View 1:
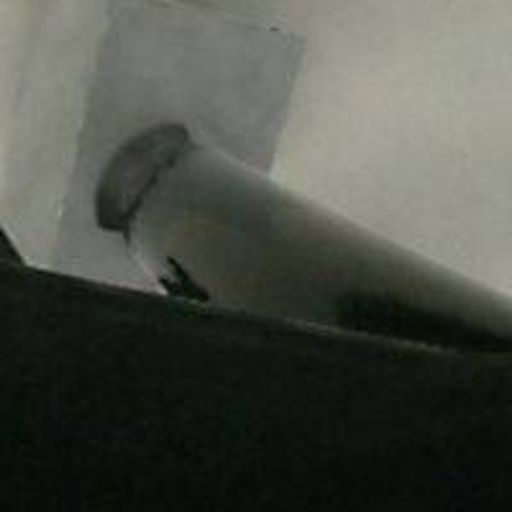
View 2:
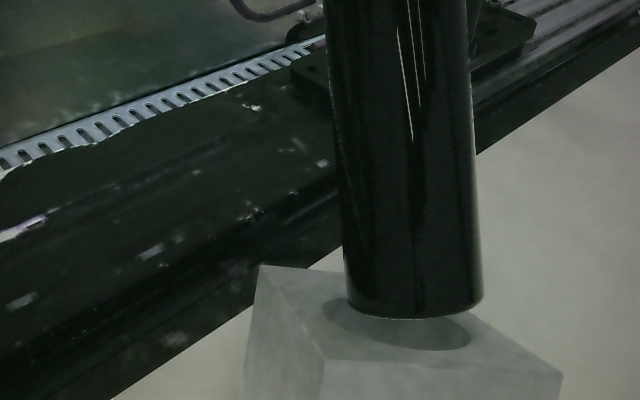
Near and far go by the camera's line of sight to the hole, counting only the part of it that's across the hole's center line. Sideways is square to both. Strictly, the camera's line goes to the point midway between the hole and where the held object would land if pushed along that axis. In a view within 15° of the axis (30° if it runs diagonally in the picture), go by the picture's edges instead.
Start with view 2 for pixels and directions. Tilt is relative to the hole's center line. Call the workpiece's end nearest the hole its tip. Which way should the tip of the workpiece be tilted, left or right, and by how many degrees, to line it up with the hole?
Left, 14.5 degrees
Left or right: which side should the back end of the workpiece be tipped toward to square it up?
Right
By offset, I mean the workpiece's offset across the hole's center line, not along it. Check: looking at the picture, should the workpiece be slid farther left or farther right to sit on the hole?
Farther left
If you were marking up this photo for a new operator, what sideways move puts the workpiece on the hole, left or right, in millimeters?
Left, 4.1 mm
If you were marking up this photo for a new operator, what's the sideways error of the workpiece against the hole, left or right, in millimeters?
Right, 4.1 mm
